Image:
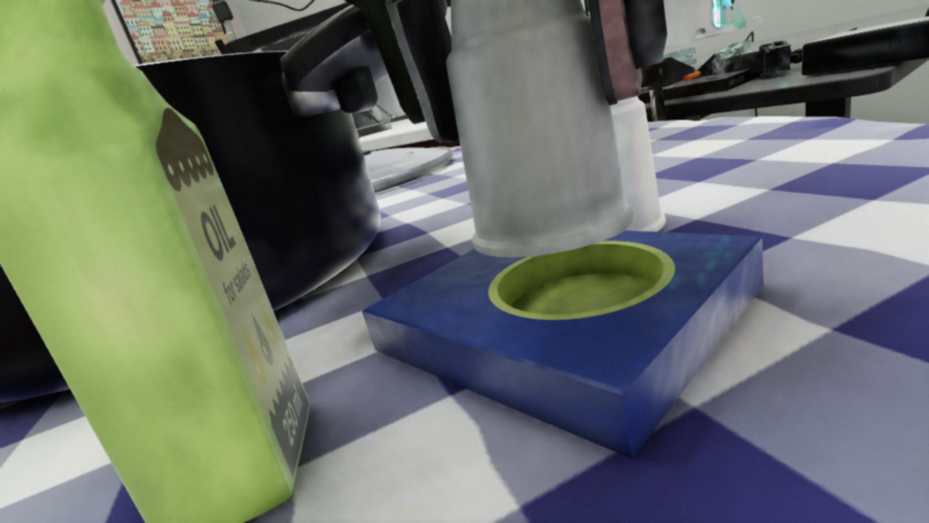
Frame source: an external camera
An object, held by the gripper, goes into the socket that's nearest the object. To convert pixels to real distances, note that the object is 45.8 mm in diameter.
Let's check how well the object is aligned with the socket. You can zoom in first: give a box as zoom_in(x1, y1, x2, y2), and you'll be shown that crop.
zoom_in(270, 0, 750, 480)
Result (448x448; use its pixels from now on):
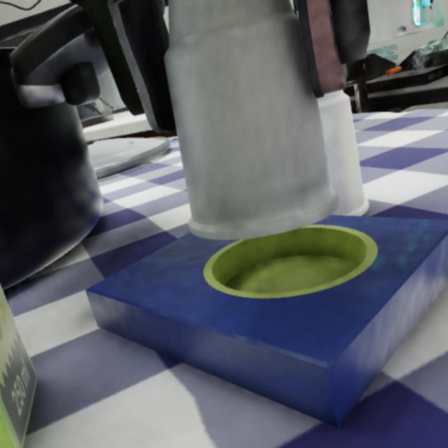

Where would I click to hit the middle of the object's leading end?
(261,214)

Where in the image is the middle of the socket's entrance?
(285,256)

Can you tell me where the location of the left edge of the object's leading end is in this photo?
(190,227)

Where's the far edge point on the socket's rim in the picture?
(280,230)

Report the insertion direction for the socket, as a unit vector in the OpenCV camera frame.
[0.23, 0.91, 0.33]

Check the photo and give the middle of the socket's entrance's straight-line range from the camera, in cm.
14.3 cm

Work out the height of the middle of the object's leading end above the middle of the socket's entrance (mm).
15 mm

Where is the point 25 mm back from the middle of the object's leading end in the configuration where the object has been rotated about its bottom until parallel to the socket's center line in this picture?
(246,134)

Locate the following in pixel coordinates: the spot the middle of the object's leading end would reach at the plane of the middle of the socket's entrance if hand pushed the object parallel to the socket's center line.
(269,257)

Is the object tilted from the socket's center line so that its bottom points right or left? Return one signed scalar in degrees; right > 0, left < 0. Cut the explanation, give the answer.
-1

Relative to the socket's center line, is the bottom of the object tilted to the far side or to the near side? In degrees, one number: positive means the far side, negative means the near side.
-3
